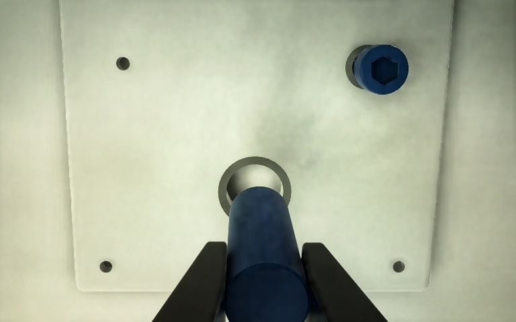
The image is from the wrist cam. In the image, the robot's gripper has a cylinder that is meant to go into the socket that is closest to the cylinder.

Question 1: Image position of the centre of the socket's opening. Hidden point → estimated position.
[254, 192]

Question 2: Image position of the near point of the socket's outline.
[251, 164]

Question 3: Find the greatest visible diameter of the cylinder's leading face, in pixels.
59 px

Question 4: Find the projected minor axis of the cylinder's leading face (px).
56 px

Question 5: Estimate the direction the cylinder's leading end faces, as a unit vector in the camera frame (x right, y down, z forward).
[-0.03, -0.25, 0.97]

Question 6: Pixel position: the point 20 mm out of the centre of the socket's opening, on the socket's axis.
[257, 212]

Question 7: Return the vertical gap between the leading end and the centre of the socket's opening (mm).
16.2 mm

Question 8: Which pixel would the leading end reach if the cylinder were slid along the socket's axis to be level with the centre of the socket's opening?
[256, 197]

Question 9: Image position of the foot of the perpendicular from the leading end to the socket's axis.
[256, 208]

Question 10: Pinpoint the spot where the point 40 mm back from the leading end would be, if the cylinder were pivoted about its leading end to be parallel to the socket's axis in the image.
[266, 275]

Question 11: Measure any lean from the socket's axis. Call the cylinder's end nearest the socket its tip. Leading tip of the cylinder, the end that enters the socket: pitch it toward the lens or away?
Away

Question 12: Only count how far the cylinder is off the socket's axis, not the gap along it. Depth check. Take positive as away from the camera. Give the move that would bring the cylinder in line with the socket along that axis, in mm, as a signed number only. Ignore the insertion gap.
-1.7

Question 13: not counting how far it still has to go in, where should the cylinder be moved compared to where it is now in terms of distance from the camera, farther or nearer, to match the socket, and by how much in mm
nearer, 1.7 mm

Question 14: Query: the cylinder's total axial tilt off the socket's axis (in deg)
2.0°
